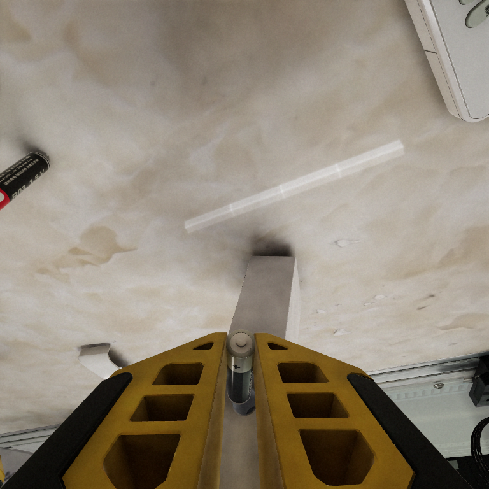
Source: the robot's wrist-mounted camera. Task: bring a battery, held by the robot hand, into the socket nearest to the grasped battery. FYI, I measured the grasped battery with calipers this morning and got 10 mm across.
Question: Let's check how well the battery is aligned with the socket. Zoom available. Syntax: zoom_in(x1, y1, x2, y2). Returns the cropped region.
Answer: zoom_in(180, 340, 280, 440)
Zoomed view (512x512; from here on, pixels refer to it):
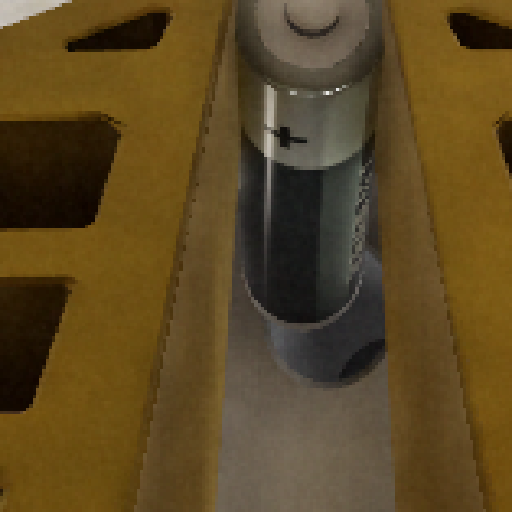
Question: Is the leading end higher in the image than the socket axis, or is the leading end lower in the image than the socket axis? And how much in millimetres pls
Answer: 2 mm higher
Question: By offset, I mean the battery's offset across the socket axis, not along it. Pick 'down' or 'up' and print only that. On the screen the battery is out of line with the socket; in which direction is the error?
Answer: up
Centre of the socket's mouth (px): (330, 308)
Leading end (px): (302, 268)
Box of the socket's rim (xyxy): [268, 240, 393, 381]
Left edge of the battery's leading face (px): (242, 268)
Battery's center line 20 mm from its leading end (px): (306, 167)
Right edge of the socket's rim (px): (393, 304)
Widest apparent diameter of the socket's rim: 143 px
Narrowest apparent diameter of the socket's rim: 123 px
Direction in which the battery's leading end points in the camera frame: [-0.03, 0.75, 0.67]
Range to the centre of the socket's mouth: 13.3 cm
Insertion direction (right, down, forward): [0.21, 0.72, 0.66]
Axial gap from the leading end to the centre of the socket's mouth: 4 mm
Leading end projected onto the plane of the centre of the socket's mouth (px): (312, 284)
